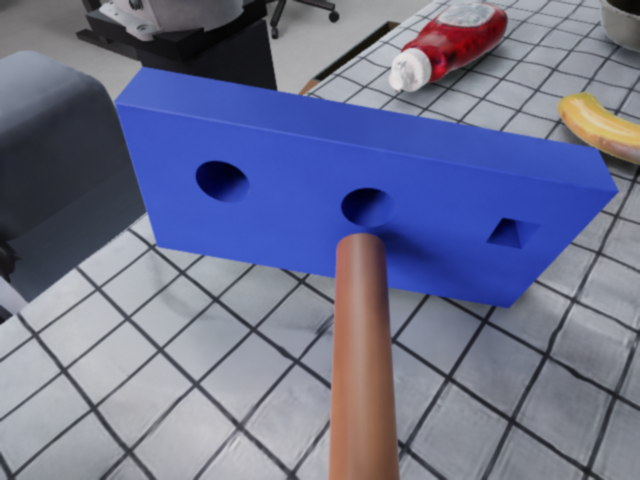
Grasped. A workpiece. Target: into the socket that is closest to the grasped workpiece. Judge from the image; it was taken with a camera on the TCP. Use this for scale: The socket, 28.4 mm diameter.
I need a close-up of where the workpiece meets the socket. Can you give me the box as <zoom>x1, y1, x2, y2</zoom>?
<zoom>240, 110, 510, 380</zoom>
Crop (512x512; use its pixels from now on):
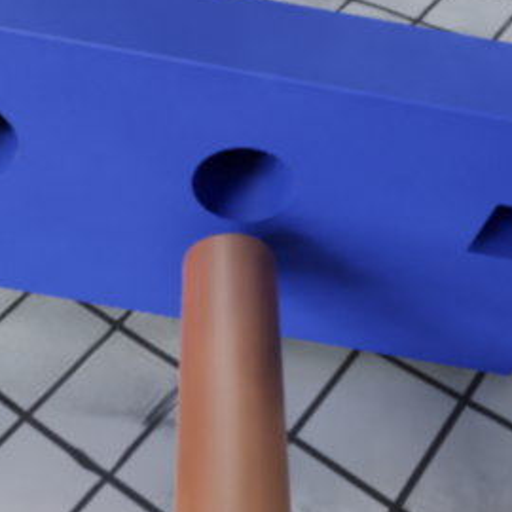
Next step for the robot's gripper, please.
Tilt the workpiece's tail end 4° left, pivoting on its leading end. Move the workpiece 2.4 mm right and 18.0 mm closer to the camera. Then guide it straight in.
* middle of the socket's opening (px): [243, 186]
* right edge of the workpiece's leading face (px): [275, 262]
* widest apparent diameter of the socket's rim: 105 px
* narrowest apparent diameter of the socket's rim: 73 px
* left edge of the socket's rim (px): [191, 183]
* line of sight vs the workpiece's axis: 50°
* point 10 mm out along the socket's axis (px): [241, 213]
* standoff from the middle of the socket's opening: 11.9 mm
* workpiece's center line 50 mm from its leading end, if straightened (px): [216, 421]
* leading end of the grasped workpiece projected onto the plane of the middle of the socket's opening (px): [231, 229]
